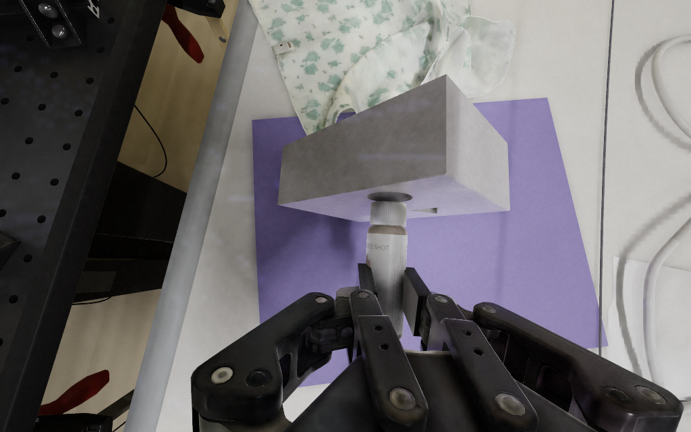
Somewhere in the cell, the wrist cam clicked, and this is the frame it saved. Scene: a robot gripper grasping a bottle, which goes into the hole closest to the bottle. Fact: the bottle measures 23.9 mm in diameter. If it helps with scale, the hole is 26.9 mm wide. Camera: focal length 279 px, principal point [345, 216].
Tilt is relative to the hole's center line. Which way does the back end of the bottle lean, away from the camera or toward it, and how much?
Away from the camera, 6 degrees.
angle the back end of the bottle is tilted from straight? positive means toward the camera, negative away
-6°
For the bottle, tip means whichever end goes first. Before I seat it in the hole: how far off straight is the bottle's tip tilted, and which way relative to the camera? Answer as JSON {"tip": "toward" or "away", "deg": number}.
{"tip": "toward", "deg": 6}
